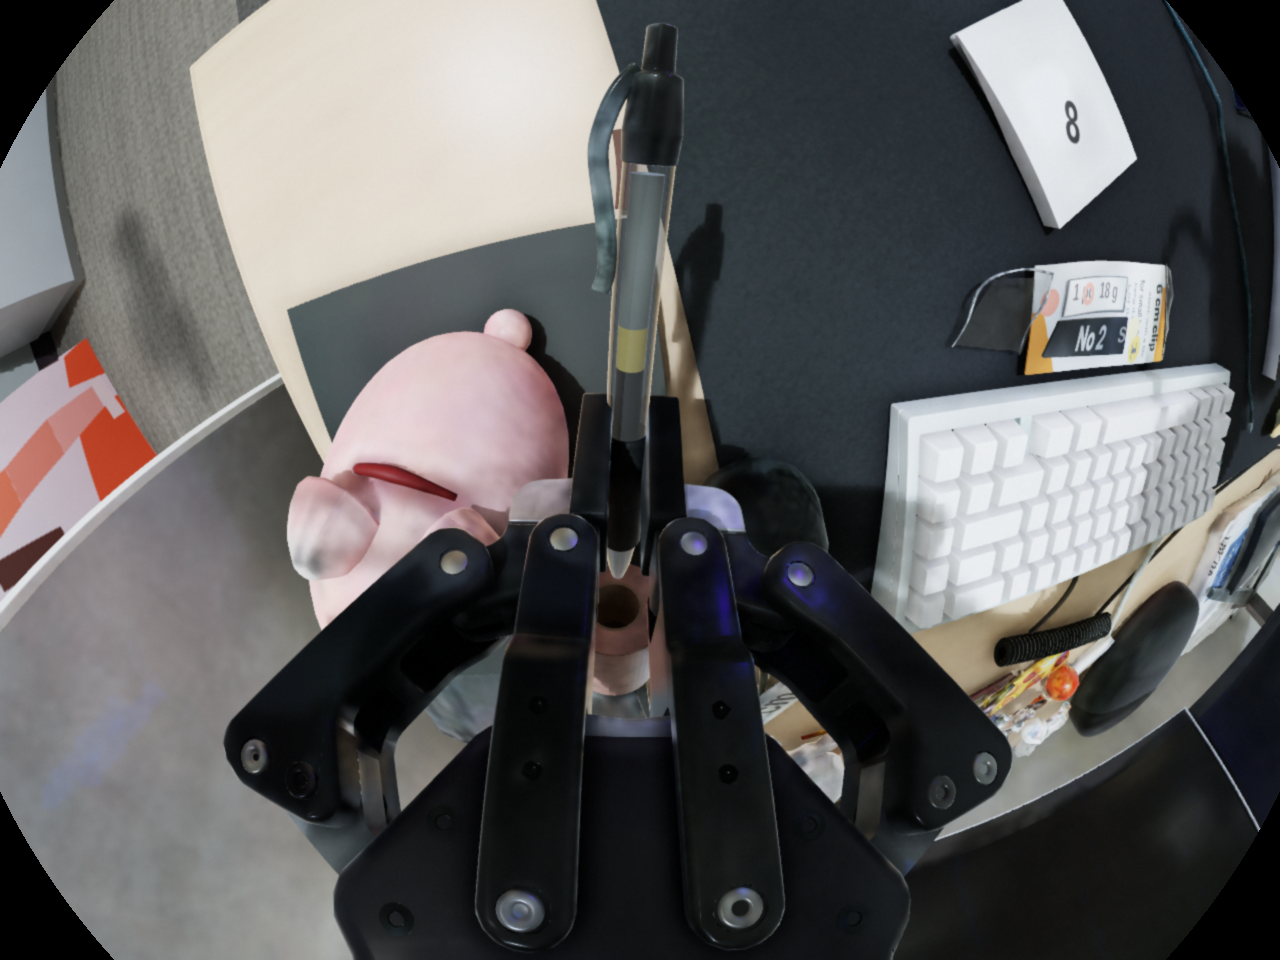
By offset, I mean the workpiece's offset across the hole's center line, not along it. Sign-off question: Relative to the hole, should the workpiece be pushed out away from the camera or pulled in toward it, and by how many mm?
In toward the camera, 9.6 mm

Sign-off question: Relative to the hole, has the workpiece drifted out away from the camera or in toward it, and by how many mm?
Out away from the camera, 9.6 mm

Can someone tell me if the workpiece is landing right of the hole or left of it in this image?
It's landing right of it.

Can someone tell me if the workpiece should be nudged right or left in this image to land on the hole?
It should be nudged left.

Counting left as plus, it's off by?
-0.6 mm

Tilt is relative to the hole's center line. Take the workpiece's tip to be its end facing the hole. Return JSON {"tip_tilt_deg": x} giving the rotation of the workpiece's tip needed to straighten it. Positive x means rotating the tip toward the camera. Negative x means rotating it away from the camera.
{"tip_tilt_deg": -7.4}

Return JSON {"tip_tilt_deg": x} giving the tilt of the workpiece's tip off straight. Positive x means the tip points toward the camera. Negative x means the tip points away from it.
{"tip_tilt_deg": 7.4}

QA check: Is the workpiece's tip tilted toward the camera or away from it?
The tip is tilted 7.4° toward the camera.
